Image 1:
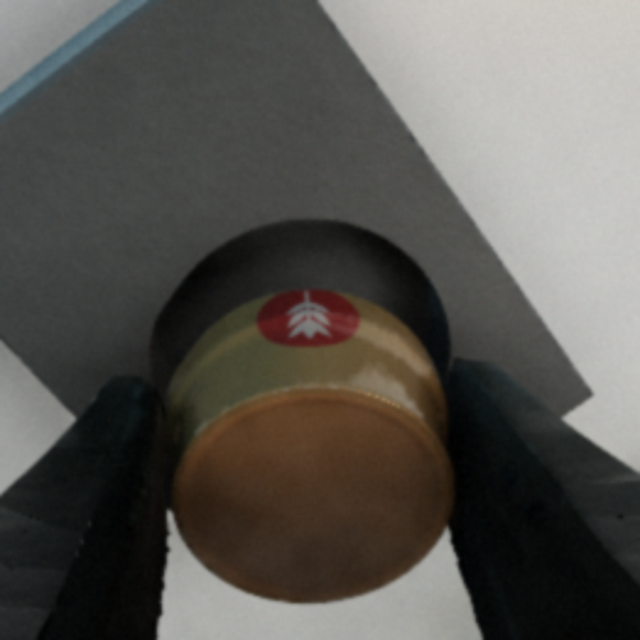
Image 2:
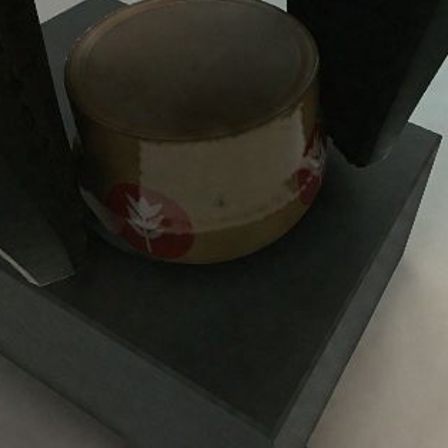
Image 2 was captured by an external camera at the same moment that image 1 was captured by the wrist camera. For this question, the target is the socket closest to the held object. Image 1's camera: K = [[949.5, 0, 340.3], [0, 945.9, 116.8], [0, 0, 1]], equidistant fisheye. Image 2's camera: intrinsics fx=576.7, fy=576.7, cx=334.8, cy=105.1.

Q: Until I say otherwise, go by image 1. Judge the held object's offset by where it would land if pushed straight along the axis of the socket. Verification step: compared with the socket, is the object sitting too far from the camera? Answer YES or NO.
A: YES

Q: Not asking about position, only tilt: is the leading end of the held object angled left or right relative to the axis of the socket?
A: Right

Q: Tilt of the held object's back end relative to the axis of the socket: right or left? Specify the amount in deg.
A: 3 degrees left
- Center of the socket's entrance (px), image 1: (302, 361)
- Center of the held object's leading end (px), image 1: (304, 407)
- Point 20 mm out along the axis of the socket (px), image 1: (320, 445)
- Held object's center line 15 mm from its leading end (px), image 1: (311, 473)
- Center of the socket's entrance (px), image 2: (199, 157)
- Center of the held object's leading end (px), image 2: (208, 165)
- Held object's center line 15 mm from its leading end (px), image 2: (200, 91)
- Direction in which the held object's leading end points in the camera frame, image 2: [-0.07, 0.75, 0.66]
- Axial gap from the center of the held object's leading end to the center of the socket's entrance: 3.4 mm
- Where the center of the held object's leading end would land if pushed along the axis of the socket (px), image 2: (209, 179)
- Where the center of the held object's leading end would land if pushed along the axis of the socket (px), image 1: (302, 394)
